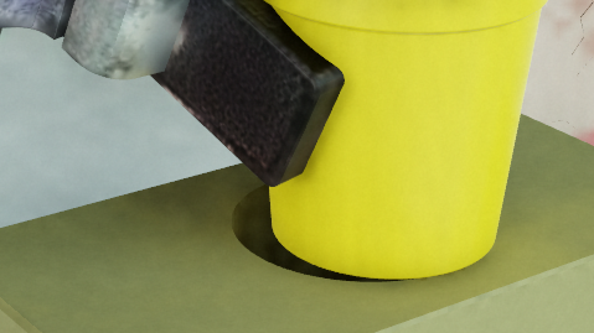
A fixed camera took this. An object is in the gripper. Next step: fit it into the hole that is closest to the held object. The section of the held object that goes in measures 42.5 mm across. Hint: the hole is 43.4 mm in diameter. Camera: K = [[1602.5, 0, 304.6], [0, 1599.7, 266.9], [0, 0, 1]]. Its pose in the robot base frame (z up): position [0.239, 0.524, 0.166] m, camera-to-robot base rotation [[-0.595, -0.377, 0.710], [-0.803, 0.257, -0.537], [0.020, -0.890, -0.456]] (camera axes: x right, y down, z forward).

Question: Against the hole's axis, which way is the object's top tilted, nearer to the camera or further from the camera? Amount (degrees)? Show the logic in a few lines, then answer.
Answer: If it were straight, the object would be seen about 64° from end-on
It's seen about 64° from end-on
Its top leans 64 - 64 = 0°
Final answer: 0°
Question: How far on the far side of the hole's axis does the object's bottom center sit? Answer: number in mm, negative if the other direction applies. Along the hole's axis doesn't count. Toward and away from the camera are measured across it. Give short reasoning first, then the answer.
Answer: Bottom at (383, 228), hole at (362, 221)
Gap along the axis ≈ 0.5 mm
Pushed straight in, it lands at (383, 230)
Its miss has a component of 8.6 px nearer to the camera
Scale that way ≈ 2.61 px/mm
Offset = 8.6 / 2.61 = 3.3 mm
Final answer: -3.3
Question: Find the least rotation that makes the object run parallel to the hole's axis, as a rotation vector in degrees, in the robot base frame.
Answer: [0, 1, 0]
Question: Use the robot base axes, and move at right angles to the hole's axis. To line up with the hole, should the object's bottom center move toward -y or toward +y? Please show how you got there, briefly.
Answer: Move to the right ≈ -3.6 mm, along [-0.64, -0.77, 0.00]
Move further from the camera ≈ 3.3 mm, along [0.77, -0.64, 0.00]
y: -3.6 × -0.77 + 3.3 × -0.64 = 0.7 mm
Final answer: +y
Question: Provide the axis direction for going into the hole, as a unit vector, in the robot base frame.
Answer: [0.00, 0.00, -1.00]
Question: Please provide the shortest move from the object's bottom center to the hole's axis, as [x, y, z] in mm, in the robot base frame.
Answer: [4.8, 0.7, 0.0]
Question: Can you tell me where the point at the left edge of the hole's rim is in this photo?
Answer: (231, 215)
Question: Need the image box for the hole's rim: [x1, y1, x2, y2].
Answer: [231, 168, 492, 282]
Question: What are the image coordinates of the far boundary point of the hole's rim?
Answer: (365, 169)
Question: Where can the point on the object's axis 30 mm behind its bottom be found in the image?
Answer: (394, 54)
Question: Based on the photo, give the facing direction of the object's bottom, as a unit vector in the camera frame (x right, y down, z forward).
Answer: [-0.03, 0.89, 0.46]
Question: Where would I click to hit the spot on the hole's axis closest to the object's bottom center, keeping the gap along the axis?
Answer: (362, 218)
